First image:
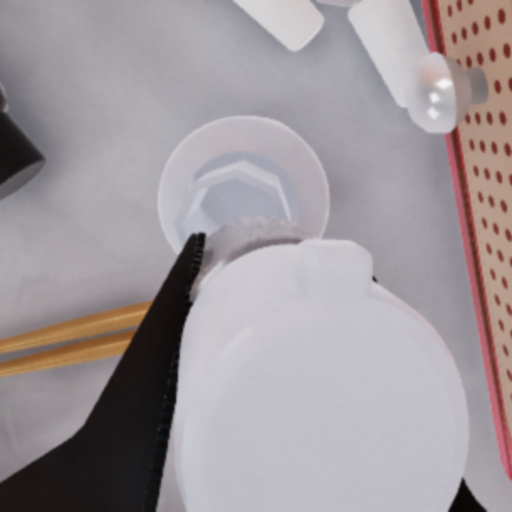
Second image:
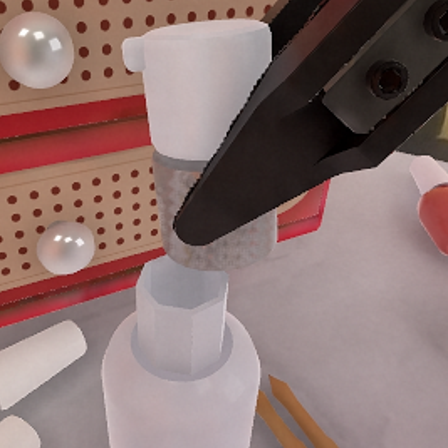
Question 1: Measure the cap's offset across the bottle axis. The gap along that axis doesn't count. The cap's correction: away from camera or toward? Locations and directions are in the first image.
Toward the camera.

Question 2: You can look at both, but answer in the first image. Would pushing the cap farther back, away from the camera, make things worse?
Yes

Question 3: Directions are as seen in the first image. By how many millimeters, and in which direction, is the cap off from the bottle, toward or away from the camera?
8 mm away from the camera

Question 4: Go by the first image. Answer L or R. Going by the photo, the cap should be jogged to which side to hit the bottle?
L

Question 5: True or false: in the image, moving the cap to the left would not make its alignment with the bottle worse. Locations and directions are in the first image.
True

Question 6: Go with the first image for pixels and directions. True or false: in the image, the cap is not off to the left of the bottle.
True

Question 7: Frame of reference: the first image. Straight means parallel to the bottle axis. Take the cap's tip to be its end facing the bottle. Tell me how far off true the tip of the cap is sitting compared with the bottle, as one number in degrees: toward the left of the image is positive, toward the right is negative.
8.3°

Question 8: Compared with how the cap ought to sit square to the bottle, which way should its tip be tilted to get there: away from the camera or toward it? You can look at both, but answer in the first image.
Toward it

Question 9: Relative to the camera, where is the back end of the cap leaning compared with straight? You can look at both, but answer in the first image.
Toward the camera
